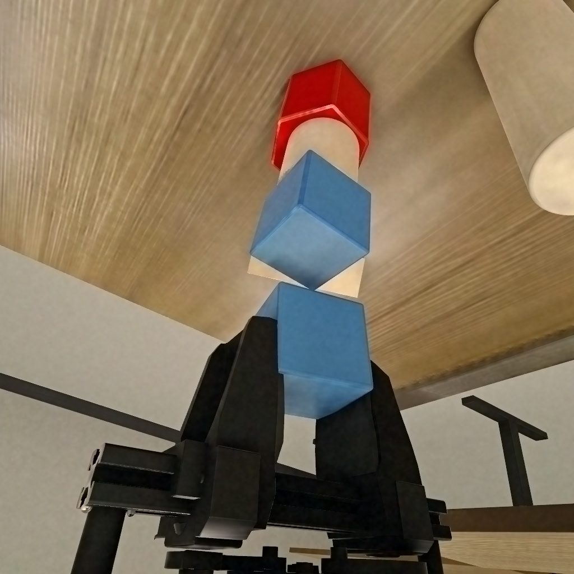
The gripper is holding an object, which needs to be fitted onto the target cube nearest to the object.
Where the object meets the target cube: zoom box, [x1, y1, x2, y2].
[160, 150, 450, 440]
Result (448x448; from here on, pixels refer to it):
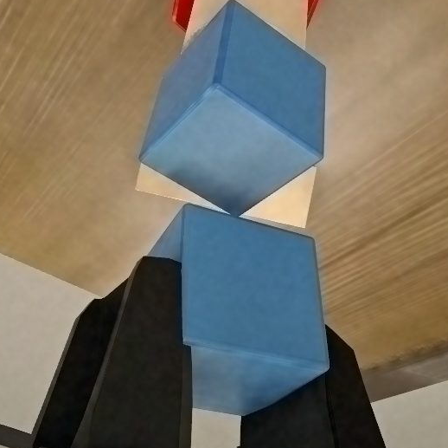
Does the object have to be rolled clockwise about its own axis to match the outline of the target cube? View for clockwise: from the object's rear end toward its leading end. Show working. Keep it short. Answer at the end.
Across its leading end, its midline runs from (155, 239) to (280, 270)
Matched to the target cube, that would run from (161, 232) to (272, 276)
So it's rolled about 12° anticlockwise
So: yes
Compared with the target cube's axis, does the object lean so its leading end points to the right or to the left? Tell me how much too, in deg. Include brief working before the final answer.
Leading end at (219, 255)
20 mm back along its center line: (220, 342)
If it were straight, that would be at (207, 340)
The difference has a component of 13.4 px to the right
At about 5.11 px/mm, that's 13.4 / 5.11 = 2.6 mm
Its rear end leans asin(2.6 / 20) = 7° that way, so its leading end points to the left
So: left, 7°
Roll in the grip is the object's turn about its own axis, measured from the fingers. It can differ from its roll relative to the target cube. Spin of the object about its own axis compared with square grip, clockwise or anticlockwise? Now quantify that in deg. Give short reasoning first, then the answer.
Across its leading end, its midline runs from (155, 239) to (280, 270)
Square in the fingers, that would run from (161, 232) to (272, 276)
So it's rolled about 11° anticlockwise
So: anticlockwise, 11°
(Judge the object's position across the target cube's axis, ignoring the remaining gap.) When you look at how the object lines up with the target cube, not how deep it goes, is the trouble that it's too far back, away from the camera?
Yes
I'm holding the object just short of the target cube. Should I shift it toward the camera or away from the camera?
I should shift it toward the camera.
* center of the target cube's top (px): (227, 160)
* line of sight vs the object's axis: 58°
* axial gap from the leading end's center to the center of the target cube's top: 12.3 mm
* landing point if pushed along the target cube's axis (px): (226, 210)
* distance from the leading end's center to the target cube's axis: 17.0 mm
